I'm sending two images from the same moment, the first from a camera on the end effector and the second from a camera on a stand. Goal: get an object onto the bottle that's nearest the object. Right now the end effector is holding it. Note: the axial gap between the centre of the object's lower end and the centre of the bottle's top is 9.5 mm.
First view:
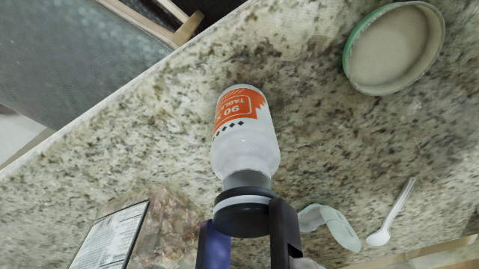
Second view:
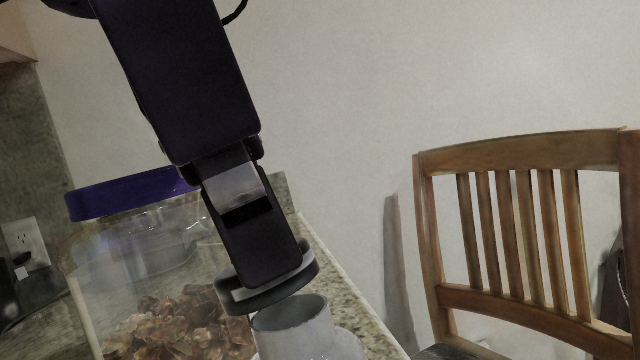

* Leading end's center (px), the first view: (247,203)
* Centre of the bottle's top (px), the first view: (246,186)
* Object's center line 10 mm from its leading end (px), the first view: (247,219)
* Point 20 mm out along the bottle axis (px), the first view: (248,214)
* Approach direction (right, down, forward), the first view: [-0.02, -0.59, 0.81]
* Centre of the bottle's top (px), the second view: (289,311)
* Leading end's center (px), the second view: (273,289)
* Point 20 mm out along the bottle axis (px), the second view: (275,263)
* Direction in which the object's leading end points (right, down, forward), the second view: [0.40, 0.91, 0.04]
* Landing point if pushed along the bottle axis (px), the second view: (280,311)
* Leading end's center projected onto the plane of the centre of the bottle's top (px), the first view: (246,190)
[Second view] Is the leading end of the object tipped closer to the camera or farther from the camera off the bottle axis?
Closer
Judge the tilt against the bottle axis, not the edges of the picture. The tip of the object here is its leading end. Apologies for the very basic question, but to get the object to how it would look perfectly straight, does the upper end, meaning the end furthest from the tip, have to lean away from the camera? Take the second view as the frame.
No
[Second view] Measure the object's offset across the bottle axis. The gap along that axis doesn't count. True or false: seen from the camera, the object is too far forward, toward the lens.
False
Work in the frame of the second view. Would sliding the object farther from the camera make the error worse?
Yes
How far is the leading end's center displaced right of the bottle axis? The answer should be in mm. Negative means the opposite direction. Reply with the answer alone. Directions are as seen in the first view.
-0.3
